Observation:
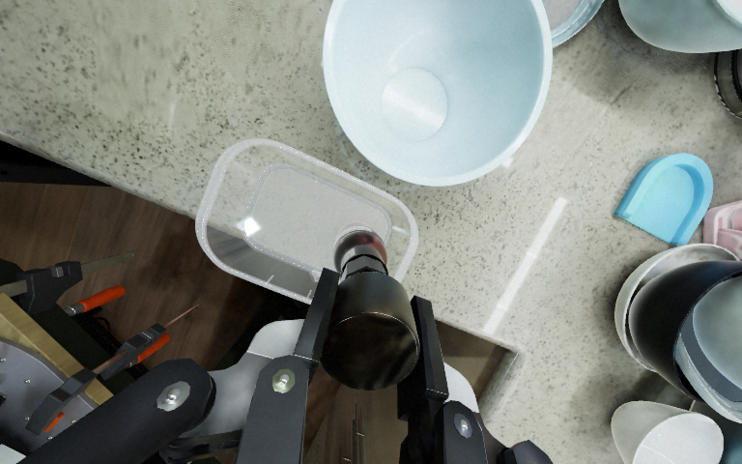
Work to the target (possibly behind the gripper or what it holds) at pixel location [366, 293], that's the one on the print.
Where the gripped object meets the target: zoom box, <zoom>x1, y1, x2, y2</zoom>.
<zoom>270, 210, 450, 390</zoom>
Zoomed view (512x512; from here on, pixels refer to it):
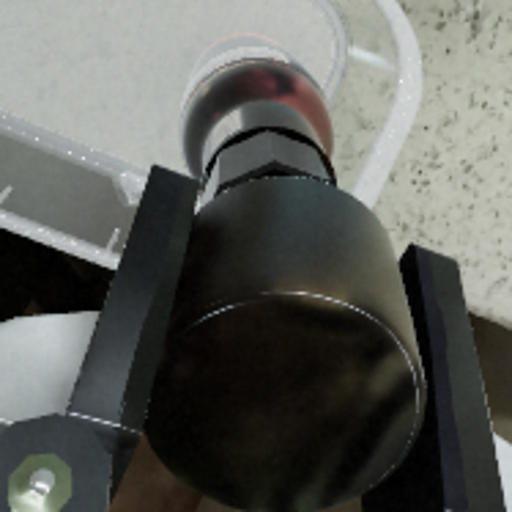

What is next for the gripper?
Swing the gripped object's tail end 6.4° to the right and 9.6° nearer to the camera, pivoting on its leading end. Move the gripped object 3 mm further from the camera. Then slide it straight on.
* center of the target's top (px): (275, 237)
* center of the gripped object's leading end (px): (284, 274)
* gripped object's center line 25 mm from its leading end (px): (282, 412)
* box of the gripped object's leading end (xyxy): [172, 174, 396, 364]
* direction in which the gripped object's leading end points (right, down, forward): [0.00, -0.33, 0.95]
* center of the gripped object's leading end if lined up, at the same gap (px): (284, 294)
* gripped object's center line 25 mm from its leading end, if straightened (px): (301, 378)
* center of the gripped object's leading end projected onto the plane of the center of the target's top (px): (275, 221)
